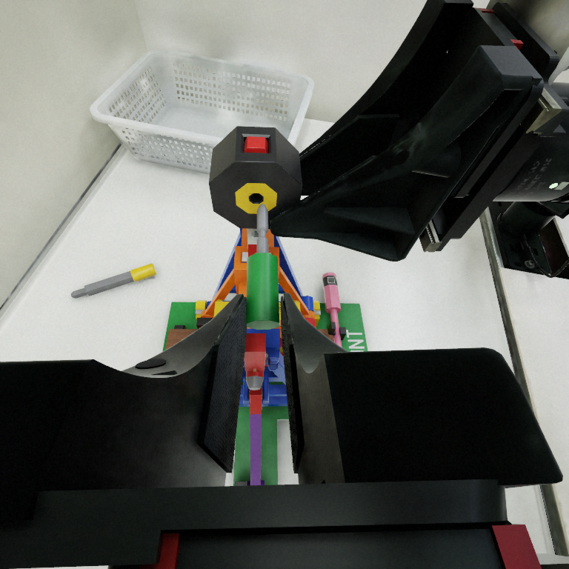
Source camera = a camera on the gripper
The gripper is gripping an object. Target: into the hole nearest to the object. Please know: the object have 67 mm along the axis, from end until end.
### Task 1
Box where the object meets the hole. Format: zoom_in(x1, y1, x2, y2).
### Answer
zoom_in(200, 160, 300, 260)
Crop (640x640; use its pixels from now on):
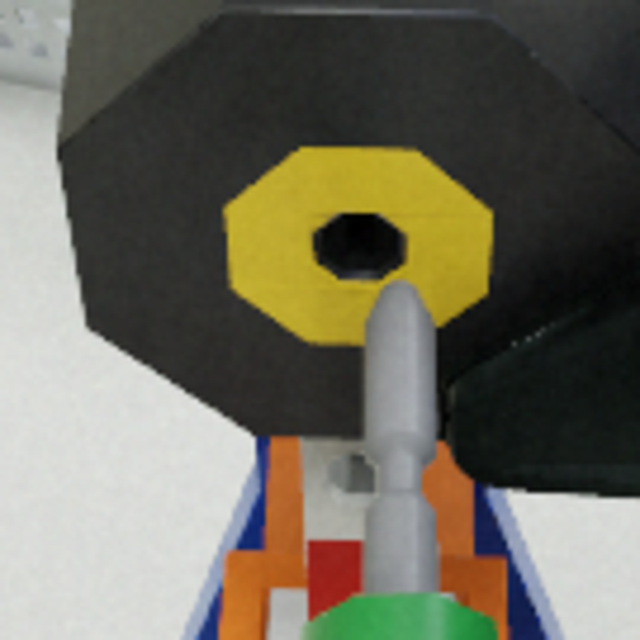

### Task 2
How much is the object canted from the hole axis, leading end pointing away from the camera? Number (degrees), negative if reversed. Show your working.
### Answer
If it were straight, the object would be seen about 45° from end-on
It's seen about 53° from end-on
Its rear end leans 53 - 45 = 8° farther from the camera, so its leading end points closer to the camera
So: -8

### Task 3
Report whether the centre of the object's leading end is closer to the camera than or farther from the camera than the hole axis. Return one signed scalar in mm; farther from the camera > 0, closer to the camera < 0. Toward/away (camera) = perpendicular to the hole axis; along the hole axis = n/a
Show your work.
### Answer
Leading end at (399, 288), hole at (360, 250)
Gap along the axis ≈ 2.9 mm
Pushed straight in, it lands at (399, 263)
Its miss has a component of 13.2 px farther from the camera
Scale that way ≈ 8.77 px/mm
Offset = 13.2 / 8.77 = 1.5 mm
So: 1.5
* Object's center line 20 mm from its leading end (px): (400, 492)
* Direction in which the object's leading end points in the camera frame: [-0.03, -0.92, 0.40]
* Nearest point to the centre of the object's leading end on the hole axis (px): (360, 275)
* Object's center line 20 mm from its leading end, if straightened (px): (402, 472)
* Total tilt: 8°
